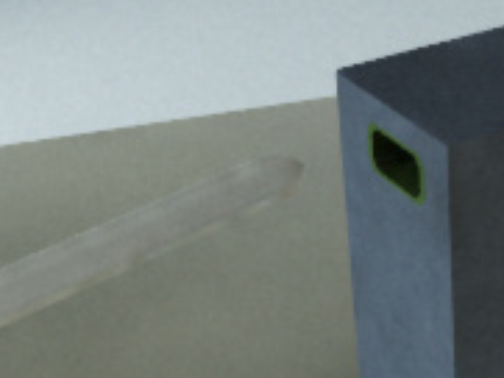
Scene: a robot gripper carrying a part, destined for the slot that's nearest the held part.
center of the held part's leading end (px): (297, 166)
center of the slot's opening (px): (395, 163)
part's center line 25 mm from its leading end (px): (62, 269)
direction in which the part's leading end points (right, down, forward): [0.86, -0.41, 0.29]
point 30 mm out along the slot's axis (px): (107, 243)

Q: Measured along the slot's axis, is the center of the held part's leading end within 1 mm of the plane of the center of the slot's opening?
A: no
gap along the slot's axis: 10.8 mm
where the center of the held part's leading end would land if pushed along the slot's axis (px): (399, 138)
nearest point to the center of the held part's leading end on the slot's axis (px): (295, 191)

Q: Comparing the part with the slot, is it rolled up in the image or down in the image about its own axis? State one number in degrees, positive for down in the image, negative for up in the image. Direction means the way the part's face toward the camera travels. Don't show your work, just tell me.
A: 6

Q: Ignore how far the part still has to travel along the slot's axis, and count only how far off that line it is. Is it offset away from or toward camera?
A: Toward

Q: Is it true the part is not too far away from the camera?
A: Yes

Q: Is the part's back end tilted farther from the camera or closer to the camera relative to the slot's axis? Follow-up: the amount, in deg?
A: closer, 5°

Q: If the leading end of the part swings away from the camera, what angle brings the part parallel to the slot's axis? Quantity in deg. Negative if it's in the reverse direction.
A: -5
